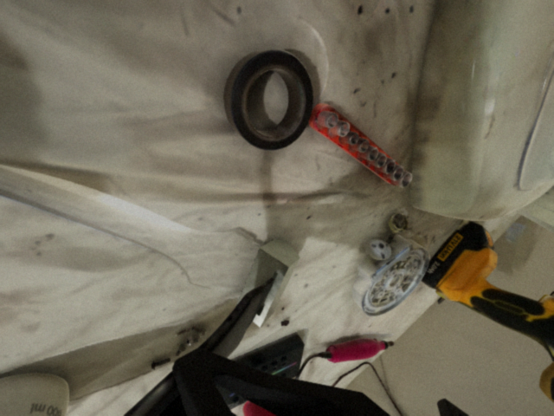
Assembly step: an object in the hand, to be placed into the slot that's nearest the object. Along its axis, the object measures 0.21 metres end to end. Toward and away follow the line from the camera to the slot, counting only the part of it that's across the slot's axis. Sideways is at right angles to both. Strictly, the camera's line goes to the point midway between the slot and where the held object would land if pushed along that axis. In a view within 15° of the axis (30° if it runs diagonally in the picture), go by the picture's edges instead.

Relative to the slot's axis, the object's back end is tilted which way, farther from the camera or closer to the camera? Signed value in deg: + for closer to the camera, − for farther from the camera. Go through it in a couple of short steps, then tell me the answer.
If it were straight, the object would be seen about 42° from end-on
It's seen about 31° from end-on
Its back end leans 42 - 31 = 11° closer to the camera, so its leading end points farther from the camera
So: 11

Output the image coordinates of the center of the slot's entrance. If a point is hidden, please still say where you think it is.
[266, 294]

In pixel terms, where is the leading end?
[262, 299]

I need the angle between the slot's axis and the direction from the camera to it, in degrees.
41 degrees

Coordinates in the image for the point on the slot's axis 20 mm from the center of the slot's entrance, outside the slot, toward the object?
[253, 307]

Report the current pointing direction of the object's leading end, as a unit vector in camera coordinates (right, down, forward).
[0.33, -0.02, 0.94]

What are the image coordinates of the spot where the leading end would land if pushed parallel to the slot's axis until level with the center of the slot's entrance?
[267, 294]
